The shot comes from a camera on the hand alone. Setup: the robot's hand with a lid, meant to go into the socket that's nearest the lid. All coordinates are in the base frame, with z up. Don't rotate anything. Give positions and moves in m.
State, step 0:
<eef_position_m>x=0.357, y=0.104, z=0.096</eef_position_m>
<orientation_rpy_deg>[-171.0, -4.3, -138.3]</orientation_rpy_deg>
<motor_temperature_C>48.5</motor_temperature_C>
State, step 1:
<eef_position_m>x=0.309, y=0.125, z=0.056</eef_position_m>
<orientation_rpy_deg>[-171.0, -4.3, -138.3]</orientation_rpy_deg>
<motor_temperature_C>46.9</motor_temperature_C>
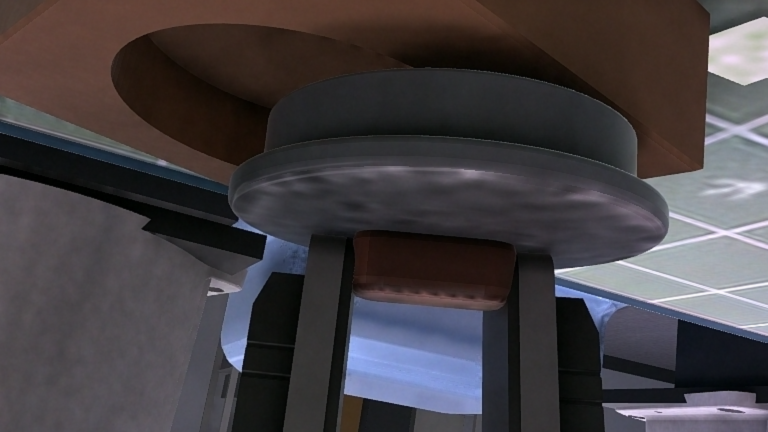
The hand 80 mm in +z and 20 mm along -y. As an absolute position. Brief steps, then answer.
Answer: Now at x=0.309, y=0.125, z=0.056
Move by x=0.000, y=-0.020, z=0.080
x: 0.309 + 0.000 = 0.309
y: 0.125 - 0.020 = 0.105
z: 0.056 + 0.080 = 0.136
Answer: x=0.309, y=0.105, z=0.136
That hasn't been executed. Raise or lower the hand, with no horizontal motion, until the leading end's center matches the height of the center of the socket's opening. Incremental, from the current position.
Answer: x=0.000, y=0.000, z=-0.005
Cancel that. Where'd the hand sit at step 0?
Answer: x=0.357, y=0.104, z=0.096
